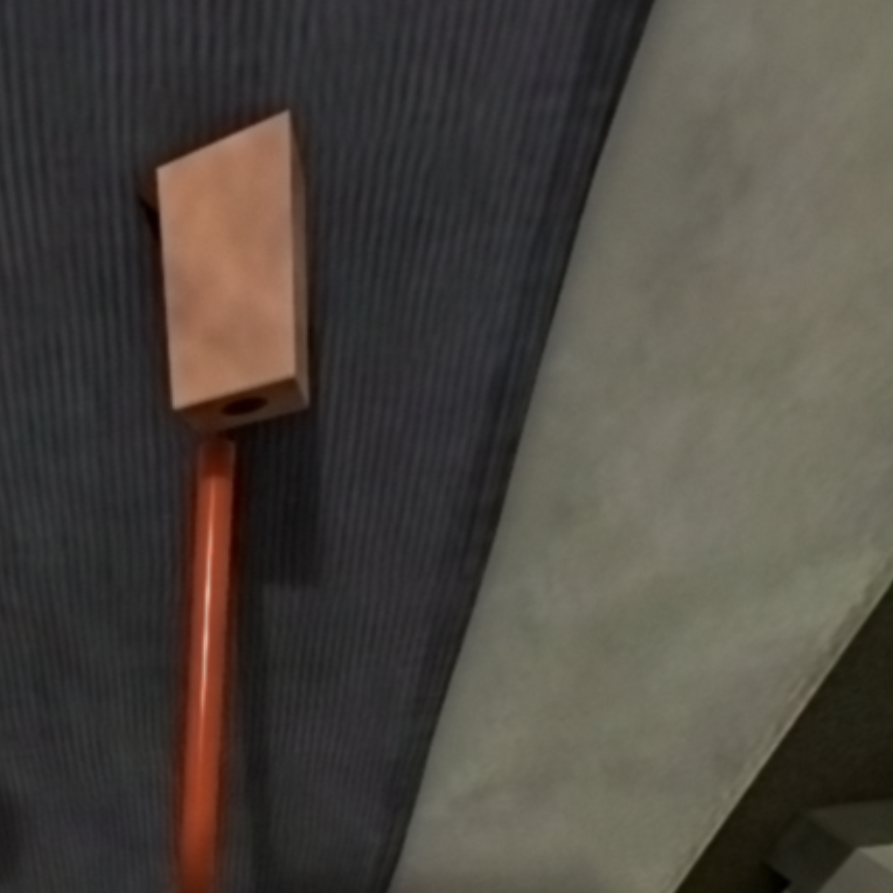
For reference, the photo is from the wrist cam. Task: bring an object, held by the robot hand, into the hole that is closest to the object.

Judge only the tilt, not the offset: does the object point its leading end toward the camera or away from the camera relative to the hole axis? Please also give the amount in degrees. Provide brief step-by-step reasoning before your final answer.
If it were straight, the object would be seen about 76° from end-on
It's seen about 67° from end-on
Its back end leans 76 - 67 = 9° toward the camera, so its leading end points away from the camera
So: away, 9°

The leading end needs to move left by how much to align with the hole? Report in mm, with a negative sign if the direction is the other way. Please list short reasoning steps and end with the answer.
Leading end at [216, 446], hole at [243, 406]
Gap along the axis ≈ 1.3 mm
Pushed straight in, it lands at [216, 440]
Its miss has a component of 29.1 px left
Scale that way ≈ 4.83 px/mm
Offset = 29.1 / 4.83 = 6.0 mm
So: -6.0

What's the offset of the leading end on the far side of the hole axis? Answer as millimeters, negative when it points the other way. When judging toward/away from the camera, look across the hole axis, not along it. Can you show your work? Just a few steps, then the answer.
Leading end at [216, 446], hole at [243, 406]
Gap along the axis ≈ 1.3 mm
Pushed straight in, it lands at [216, 440]
Its miss has a component of 27.9 px away from the camera
Scale that way ≈ 1.37 px/mm
Offset = 27.9 / 1.37 = 20.4 mm
So: 20.4

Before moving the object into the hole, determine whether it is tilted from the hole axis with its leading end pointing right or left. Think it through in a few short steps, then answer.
Leading end at [216, 446]
50 mm back along its center line: [206, 666]
If it were straight, that would be at [228, 667]
The difference has a component of 20.5 px left
At about 4.16 px/mm, that's 20.5 / 4.16 = 4.9 mm
Its back end leans asin(4.9 / 50) = 6° that way, so its leading end points right
So: right
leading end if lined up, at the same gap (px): [244, 414]
